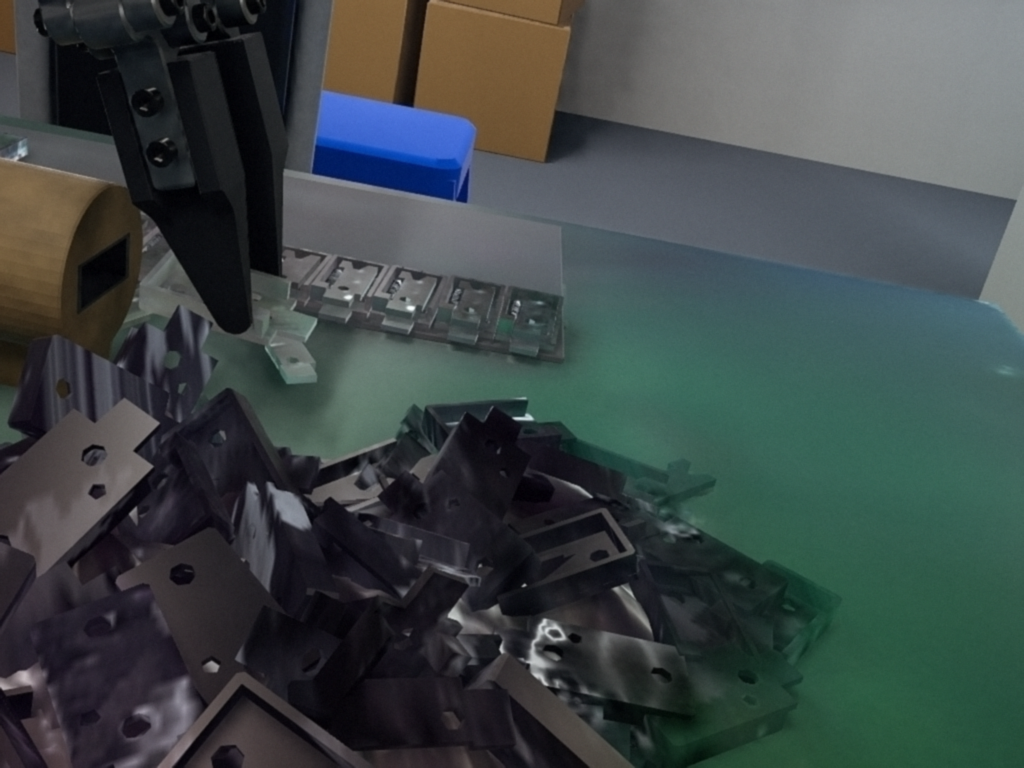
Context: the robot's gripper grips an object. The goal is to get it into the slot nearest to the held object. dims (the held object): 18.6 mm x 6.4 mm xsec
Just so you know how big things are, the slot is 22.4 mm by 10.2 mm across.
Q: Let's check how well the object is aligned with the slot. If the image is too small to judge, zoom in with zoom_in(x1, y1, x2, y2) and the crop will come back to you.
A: zoom_in(0, 60, 410, 470)
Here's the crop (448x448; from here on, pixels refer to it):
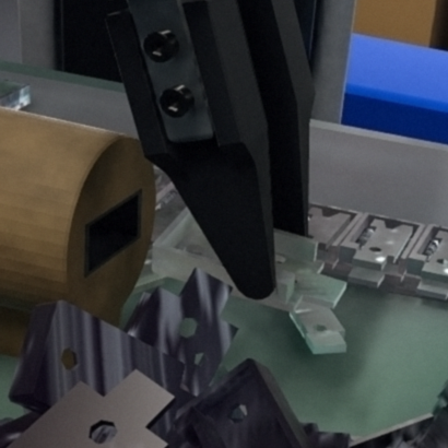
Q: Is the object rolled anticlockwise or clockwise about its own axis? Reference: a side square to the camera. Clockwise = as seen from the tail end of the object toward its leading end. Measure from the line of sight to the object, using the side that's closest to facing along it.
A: Anticlockwise
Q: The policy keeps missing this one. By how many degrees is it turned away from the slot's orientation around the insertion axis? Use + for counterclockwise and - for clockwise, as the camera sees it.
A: 10°
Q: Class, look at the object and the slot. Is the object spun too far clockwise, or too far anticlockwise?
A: anticlockwise
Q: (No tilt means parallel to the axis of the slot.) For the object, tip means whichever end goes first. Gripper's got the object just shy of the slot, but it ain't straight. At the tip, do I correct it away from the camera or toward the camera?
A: Away
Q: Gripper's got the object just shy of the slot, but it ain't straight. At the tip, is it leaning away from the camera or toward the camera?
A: Toward
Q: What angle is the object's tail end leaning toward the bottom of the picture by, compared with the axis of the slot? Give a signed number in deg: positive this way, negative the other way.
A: 3
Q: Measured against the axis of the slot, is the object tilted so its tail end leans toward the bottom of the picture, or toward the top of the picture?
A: Down
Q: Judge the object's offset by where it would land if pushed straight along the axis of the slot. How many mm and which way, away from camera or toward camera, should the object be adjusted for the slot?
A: 4 mm away from the camera.
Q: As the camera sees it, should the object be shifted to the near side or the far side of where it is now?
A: the far side
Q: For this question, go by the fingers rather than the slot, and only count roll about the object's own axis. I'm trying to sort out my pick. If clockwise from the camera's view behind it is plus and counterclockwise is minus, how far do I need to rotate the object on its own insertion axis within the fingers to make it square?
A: 10°
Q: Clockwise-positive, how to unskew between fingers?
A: +10°
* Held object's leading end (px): (169, 236)
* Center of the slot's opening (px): (114, 231)
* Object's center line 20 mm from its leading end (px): (260, 262)
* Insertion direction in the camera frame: [-0.97, -0.22, 0.05]
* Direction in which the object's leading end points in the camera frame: [-0.96, -0.28, 0.02]
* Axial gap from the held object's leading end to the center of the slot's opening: 14 mm
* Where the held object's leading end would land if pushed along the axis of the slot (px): (108, 222)
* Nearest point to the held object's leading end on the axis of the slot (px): (175, 245)
